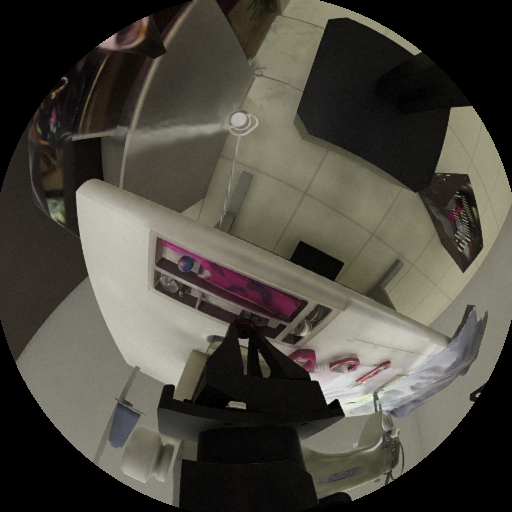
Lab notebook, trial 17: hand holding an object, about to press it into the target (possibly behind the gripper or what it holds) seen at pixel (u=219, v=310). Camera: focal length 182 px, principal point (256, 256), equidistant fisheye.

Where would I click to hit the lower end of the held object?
(243, 325)

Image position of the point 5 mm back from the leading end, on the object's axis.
(243, 329)

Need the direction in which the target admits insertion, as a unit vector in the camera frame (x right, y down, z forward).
[0.13, -0.51, 0.85]

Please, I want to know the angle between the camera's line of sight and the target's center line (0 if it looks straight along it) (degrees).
52°

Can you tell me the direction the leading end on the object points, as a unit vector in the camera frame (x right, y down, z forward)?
[-0.05, -0.40, 0.92]

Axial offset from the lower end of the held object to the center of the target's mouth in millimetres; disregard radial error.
9.7 mm

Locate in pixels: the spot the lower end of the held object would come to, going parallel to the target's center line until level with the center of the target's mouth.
(245, 317)

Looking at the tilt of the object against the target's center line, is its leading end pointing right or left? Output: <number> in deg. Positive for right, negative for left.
-8

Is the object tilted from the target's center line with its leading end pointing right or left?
left

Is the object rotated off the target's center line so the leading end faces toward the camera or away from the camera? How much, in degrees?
away, 10°

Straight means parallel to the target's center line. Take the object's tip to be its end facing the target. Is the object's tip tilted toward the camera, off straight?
No.
